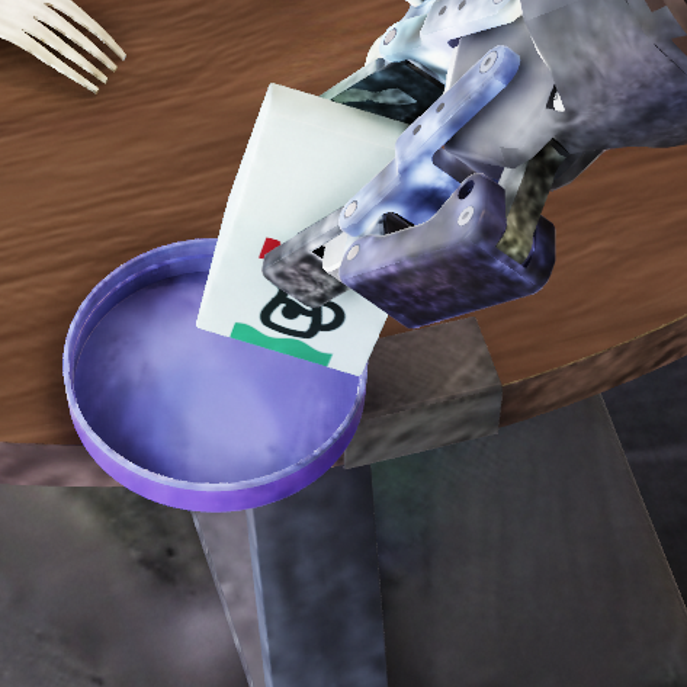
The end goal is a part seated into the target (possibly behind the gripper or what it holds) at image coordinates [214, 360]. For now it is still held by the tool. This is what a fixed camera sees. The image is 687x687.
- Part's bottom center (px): [293, 286]
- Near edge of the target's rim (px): [213, 485]
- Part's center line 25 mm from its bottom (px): [313, 236]
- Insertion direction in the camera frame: [0.03, 0.54, 0.84]
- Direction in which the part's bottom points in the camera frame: [-0.19, 0.53, 0.83]
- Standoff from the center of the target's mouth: 39.0 mm
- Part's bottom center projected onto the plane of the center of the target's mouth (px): [292, 362]
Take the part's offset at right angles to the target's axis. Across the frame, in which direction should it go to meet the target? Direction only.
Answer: left
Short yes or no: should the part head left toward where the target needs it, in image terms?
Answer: Yes
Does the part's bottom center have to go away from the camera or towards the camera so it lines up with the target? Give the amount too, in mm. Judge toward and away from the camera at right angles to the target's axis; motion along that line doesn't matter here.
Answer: 0.6 mm away
